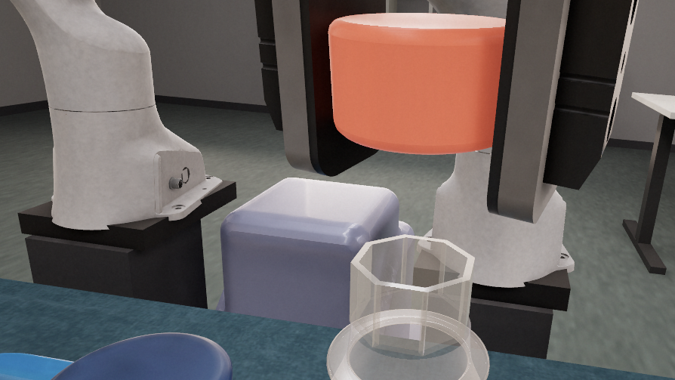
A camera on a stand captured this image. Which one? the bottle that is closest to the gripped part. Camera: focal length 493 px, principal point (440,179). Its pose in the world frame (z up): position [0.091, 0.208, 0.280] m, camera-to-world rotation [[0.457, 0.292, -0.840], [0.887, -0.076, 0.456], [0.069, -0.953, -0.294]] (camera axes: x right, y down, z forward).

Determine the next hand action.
Swing the gripped part's tail end 2.7° right and 5.5° farther from the camera, pivoting on its leading end. Shift the gripped part 7.2 mm farther from the camera. Then guide it straight on.
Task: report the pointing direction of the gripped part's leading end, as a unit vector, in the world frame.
[-0.07, 0.08, -0.99]
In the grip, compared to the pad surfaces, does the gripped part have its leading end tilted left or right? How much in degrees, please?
right, 1.3°
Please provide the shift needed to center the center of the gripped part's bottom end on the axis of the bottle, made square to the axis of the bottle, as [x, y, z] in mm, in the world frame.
[-6.8, 2.5, 0.0]
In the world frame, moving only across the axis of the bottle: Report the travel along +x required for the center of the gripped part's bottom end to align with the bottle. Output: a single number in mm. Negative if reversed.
-6.8
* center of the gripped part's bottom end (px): (426,127)
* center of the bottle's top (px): (414,259)
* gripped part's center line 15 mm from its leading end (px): (428,30)
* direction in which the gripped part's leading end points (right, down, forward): [-0.02, 0.92, 0.39]
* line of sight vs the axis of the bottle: 63.5°
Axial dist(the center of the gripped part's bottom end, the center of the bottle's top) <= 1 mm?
no
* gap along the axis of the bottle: 27.3 mm
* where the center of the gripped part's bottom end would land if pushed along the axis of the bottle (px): (417,278)
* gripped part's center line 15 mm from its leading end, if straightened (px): (432,30)
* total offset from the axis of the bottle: 7.2 mm
